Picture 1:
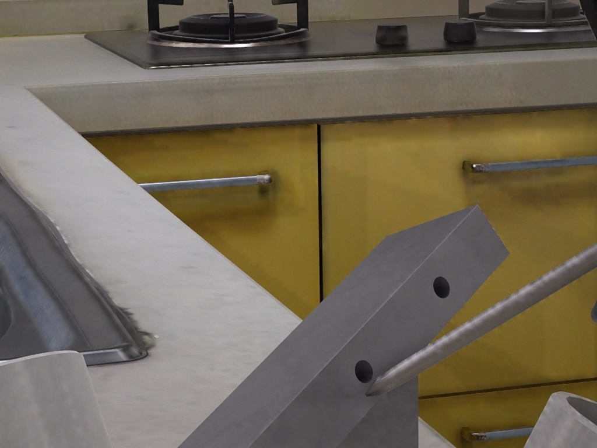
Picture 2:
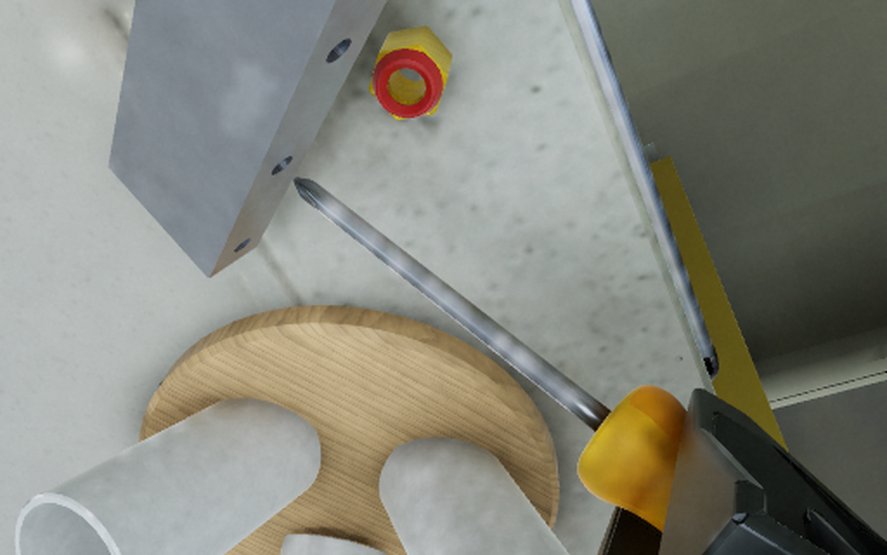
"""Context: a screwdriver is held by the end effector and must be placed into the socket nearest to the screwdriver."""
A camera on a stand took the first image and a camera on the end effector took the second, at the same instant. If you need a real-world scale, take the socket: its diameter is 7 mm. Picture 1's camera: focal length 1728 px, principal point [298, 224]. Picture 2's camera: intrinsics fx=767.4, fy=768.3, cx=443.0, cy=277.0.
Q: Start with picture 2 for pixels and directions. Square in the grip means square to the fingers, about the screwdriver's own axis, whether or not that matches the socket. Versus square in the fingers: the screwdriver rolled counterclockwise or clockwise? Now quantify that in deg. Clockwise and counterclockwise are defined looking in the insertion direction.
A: Counterclockwise, 25 degrees
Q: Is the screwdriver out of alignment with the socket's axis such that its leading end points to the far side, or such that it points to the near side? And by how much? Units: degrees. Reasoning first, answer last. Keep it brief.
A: If it were straight, the screwdriver would be seen about 76° from end-on
It's seen about 54° from end-on
Its back end leans 76 - 54 = 22° to the near side, so its leading end points to the far side
Final answer: Far side, 22 degrees
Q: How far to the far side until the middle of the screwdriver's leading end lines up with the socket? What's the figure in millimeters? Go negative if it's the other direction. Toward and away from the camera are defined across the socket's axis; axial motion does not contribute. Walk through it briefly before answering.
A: Picture 2: leading end at [294, 178], socket at [281, 165]
Picture 1: leading end at [366, 394], socket at [363, 371]
Let g be the gap along the axis, d the offset away from picture 2's camera, and s the offset to the right in picture 2
s ≈ 0.1 mm
In picture 2 it looks 4.7 mm out along the axis: 0.96 g + 0.27 d = 4.7
In picture 1 it looks 6.7 mm across the axis (down is positive): 0.87 d + 0.5 s = 6.7
Solving: g = 2.7 mm, d = 7.6 mm
Final answer: -7.6
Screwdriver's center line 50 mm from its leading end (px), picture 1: [497, 314]
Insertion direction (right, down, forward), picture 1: [-0.60, 0.23, 0.76]
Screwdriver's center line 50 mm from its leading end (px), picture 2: [429, 285]
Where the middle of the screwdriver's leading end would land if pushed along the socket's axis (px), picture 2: [287, 171]
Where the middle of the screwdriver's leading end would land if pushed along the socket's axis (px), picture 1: [360, 396]
